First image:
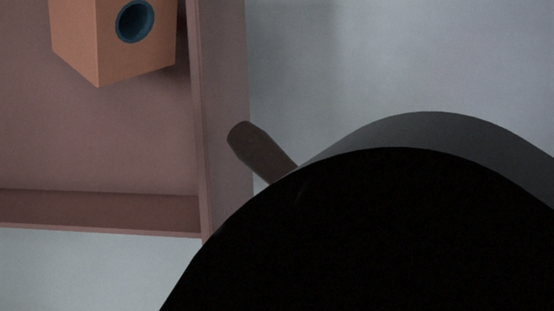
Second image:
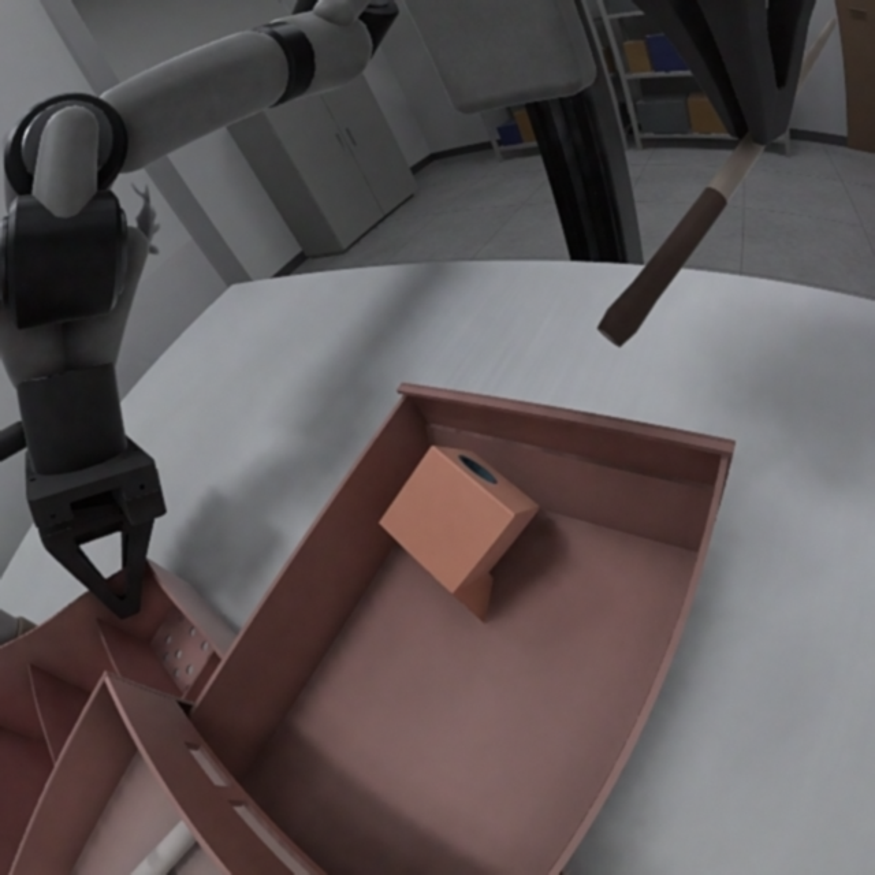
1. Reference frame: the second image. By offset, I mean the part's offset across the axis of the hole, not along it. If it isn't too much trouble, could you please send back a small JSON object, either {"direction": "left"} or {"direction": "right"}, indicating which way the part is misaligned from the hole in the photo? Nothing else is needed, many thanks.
{"direction": "right"}

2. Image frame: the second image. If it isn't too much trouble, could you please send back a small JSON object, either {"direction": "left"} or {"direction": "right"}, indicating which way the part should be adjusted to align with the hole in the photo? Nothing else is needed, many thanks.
{"direction": "left"}

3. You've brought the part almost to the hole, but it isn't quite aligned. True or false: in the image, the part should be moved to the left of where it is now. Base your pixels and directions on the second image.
True

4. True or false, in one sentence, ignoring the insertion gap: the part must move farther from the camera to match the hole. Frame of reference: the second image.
True, it must move farther from the camera.

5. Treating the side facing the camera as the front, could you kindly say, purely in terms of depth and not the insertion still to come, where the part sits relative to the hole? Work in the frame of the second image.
In front of it

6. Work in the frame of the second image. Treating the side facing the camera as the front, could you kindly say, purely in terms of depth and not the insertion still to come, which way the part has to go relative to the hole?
Toward the back

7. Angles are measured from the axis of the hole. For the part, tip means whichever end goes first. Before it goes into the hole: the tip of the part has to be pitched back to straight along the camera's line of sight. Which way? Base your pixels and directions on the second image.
Toward the lens

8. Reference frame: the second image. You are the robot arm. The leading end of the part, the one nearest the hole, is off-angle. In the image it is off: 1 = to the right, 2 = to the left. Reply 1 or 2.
2
